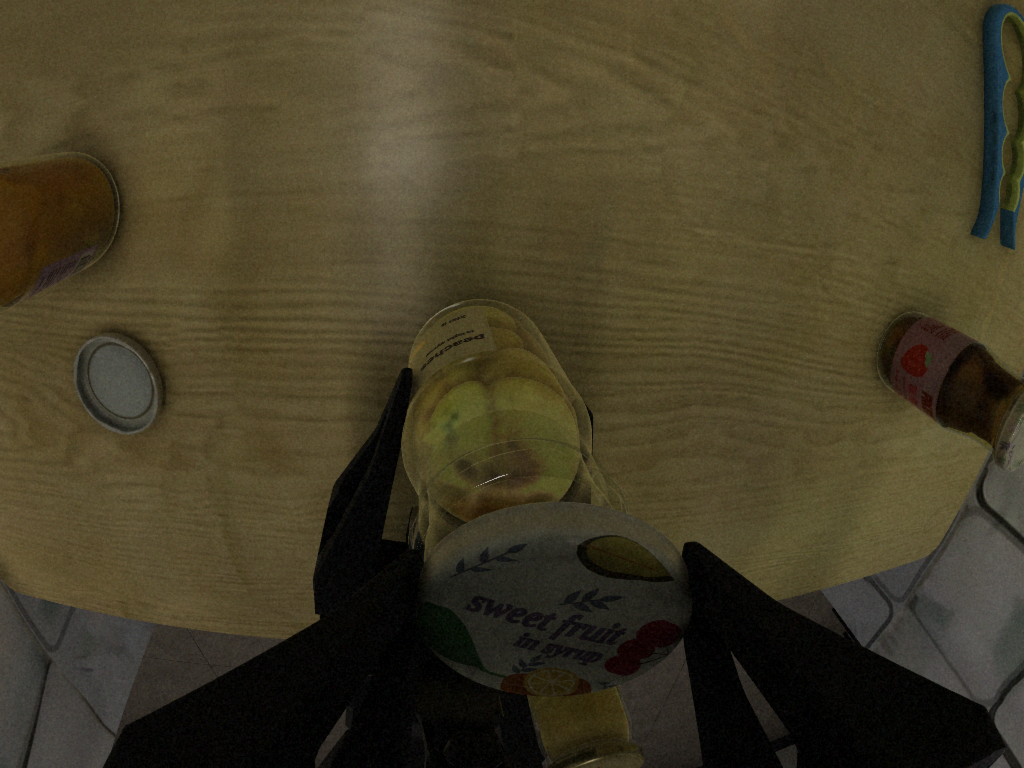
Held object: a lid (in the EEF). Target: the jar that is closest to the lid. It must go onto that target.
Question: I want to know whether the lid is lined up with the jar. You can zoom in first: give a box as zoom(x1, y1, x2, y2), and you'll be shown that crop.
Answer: zoom(310, 328, 750, 768)
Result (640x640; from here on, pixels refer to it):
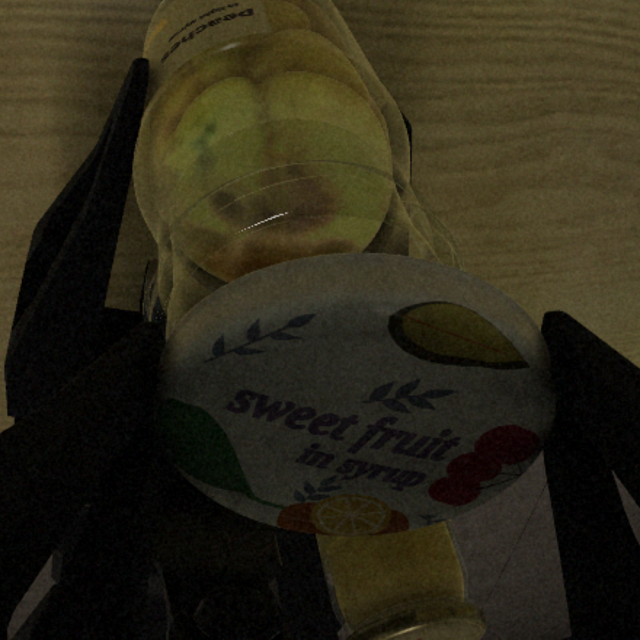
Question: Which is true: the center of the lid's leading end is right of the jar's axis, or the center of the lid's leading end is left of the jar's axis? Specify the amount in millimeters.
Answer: 3.6 mm right
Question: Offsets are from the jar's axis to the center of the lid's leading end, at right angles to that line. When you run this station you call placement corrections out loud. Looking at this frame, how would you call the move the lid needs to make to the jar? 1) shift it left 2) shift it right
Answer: 1
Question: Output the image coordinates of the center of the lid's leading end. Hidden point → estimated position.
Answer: (354, 399)
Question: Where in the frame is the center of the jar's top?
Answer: (314, 337)
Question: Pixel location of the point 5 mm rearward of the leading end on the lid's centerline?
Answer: (354, 425)
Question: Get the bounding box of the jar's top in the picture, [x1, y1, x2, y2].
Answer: [151, 207, 469, 434]
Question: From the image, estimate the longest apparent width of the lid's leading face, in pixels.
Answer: 391
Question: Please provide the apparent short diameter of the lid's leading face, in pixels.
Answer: 250
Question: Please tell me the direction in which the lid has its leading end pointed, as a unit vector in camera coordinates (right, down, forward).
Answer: [0.05, -0.44, 0.90]
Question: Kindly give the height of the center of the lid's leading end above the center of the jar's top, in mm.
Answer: 15.0
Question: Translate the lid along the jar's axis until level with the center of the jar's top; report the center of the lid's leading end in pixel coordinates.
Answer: (335, 332)
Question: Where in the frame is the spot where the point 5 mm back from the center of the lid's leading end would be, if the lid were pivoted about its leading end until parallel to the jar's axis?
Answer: (361, 424)
